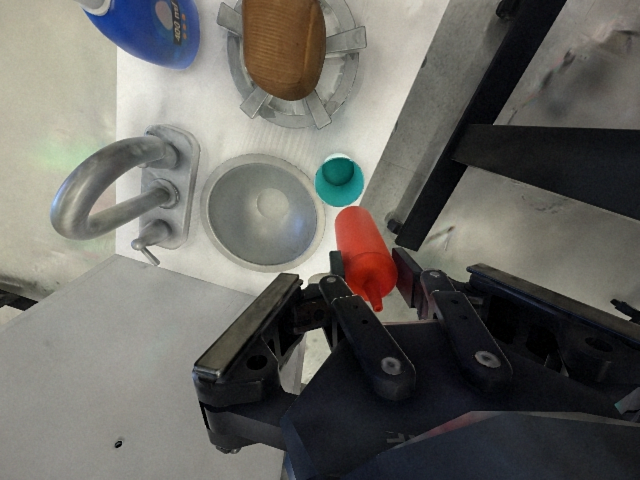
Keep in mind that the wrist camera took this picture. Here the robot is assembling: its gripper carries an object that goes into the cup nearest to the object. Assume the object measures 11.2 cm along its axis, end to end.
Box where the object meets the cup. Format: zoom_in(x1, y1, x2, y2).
zoom_in(220, 80, 470, 330)
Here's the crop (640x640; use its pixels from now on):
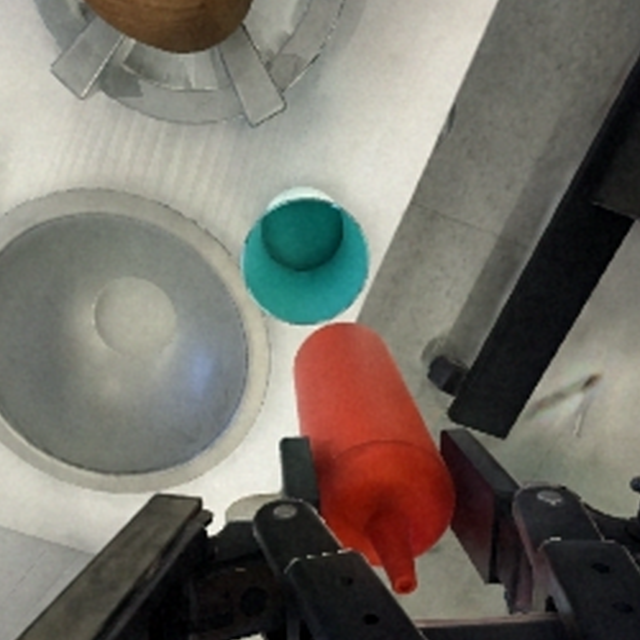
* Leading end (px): (341, 367)
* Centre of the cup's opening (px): (305, 264)
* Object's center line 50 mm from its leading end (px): (361, 436)
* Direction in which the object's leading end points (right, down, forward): [0.00, -0.45, 0.89]
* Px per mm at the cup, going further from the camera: 2.6
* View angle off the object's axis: 24°
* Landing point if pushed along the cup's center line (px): (335, 334)
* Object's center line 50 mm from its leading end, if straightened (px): (354, 433)
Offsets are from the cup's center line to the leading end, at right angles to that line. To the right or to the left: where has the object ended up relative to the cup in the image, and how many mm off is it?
To the right, 7.4 mm
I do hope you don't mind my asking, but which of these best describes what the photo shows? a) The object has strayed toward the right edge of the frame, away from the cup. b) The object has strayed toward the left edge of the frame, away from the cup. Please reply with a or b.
a
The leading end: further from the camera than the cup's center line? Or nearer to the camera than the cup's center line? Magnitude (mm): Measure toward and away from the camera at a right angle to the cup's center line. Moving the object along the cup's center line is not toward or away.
Further, 29.7 mm
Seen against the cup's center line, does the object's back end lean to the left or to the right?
Right
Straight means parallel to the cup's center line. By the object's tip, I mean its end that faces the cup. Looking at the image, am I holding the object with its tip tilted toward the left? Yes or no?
Yes
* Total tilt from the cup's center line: 3°
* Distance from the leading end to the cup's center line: 30.6 mm
